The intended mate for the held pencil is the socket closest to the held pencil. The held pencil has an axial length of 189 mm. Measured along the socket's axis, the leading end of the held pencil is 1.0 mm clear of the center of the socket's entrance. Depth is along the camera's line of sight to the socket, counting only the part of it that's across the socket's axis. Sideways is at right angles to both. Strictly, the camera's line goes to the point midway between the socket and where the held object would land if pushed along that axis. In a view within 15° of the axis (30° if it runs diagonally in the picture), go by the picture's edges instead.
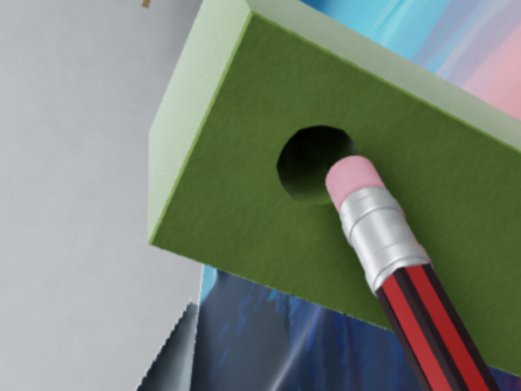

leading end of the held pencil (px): [348, 173]
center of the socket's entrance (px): [319, 166]
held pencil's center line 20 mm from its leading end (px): [400, 274]
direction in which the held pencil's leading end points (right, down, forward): [-0.31, -0.74, 0.59]
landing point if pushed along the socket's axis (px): [346, 171]
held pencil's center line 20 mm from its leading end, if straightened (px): [385, 236]
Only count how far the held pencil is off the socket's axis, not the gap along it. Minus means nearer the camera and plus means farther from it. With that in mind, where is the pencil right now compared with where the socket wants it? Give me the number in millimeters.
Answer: +2.7 mm
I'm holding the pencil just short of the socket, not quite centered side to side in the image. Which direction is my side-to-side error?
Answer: Rightward.
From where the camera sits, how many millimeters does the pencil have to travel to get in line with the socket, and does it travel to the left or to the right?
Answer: 3.0 mm, to the left
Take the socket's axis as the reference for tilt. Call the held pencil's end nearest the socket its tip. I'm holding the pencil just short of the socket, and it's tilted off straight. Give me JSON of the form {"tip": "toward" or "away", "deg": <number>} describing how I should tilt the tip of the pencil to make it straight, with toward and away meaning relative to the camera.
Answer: {"tip": "away", "deg": 19}
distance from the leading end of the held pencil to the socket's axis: 0.0041 m
